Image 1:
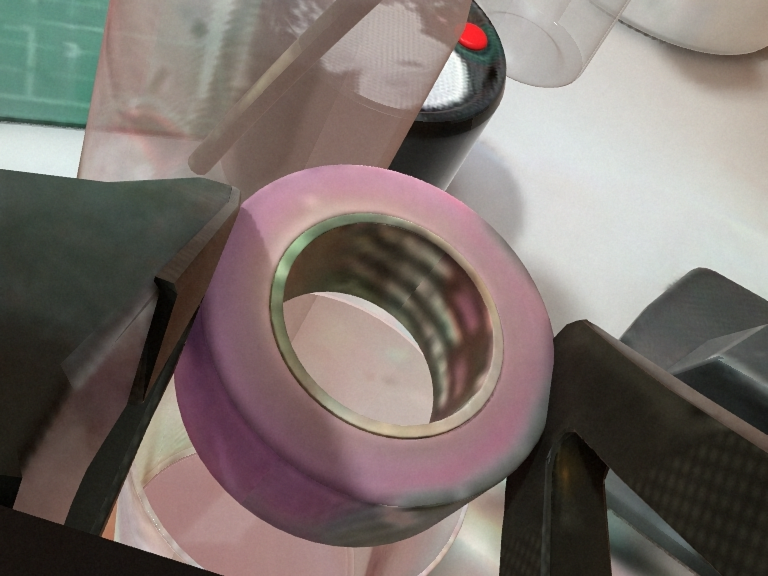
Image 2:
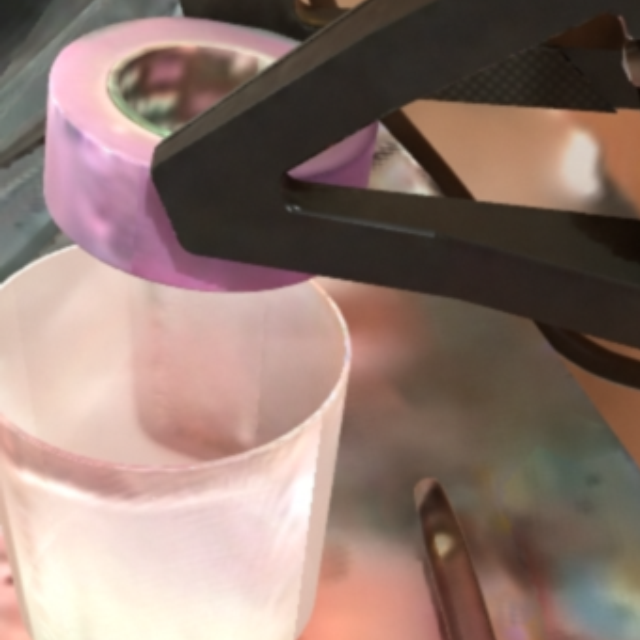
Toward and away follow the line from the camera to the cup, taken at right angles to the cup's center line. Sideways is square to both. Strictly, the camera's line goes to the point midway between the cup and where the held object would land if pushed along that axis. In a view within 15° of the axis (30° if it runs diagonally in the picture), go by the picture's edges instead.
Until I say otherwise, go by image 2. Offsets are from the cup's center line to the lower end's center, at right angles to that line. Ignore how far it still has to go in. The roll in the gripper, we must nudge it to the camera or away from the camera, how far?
Away from the camera, 2.3 mm.
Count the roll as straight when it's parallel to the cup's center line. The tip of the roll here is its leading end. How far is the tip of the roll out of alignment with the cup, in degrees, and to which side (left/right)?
6 degrees, left
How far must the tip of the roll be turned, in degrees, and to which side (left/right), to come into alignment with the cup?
6 degrees, right
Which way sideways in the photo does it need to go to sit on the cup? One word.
left
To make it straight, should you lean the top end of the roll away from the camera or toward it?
toward
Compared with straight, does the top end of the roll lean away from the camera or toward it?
away
